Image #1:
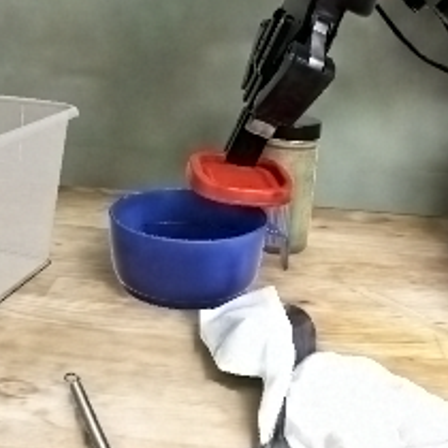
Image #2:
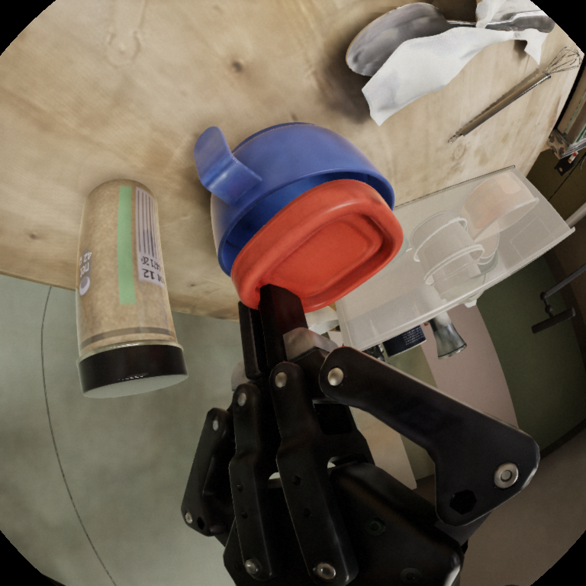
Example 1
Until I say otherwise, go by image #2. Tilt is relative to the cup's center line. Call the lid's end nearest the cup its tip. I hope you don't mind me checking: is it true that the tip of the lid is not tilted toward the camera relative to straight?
Yes

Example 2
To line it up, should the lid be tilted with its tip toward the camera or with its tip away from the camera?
Tilt it 6° with its tip toward the camera.

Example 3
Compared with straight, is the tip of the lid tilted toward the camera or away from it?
The tip is tilted 6° away from the camera.

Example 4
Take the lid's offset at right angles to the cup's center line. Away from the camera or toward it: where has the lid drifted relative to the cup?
Toward it

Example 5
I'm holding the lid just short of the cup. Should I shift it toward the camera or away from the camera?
I should shift it away from the camera.

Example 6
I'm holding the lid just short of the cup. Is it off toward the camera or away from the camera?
It's off toward the camera.

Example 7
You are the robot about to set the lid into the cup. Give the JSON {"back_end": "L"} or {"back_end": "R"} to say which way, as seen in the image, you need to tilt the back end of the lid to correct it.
{"back_end": "L"}

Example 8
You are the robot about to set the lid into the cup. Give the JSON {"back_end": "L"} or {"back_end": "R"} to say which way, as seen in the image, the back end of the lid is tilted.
{"back_end": "R"}
